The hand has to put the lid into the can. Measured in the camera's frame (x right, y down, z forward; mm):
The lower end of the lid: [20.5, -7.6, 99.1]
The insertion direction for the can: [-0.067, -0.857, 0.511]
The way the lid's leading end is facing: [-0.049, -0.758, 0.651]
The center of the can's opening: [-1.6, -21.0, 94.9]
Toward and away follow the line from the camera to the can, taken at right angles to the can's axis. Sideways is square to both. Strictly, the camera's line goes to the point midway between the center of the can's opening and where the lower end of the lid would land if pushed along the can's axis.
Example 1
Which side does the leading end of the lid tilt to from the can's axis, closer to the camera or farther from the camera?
farther

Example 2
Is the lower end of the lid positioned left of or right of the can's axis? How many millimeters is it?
right, 19 mm

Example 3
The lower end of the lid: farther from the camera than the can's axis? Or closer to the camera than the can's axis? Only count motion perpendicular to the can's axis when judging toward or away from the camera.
farther
